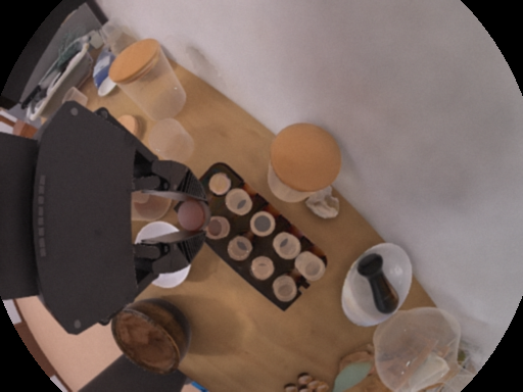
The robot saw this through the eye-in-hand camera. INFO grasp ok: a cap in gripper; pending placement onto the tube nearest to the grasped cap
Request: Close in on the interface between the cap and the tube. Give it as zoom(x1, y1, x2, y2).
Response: zoom(140, 160, 250, 270)
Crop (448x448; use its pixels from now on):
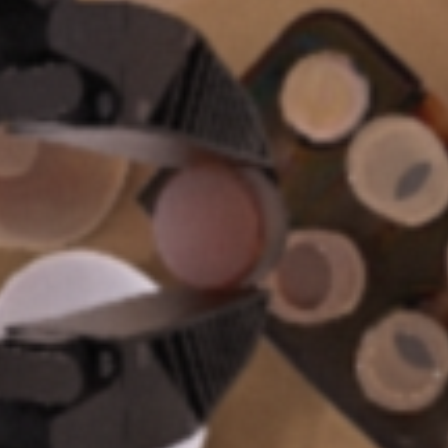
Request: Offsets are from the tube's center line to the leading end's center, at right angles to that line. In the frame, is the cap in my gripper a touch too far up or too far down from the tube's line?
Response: up
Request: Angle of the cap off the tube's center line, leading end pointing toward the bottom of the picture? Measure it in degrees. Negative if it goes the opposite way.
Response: -5
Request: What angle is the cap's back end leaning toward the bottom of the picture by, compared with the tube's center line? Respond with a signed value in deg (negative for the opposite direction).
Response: +5
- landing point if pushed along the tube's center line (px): (274, 231)
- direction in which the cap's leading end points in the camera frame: [0.08, 0.06, 0.99]
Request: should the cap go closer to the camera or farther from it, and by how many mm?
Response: closer to the camera, 7.3 mm
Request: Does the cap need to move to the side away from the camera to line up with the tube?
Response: No
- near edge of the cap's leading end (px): (290, 227)
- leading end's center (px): (232, 225)
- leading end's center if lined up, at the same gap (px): (258, 280)
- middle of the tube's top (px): (297, 277)
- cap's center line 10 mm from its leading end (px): (215, 226)
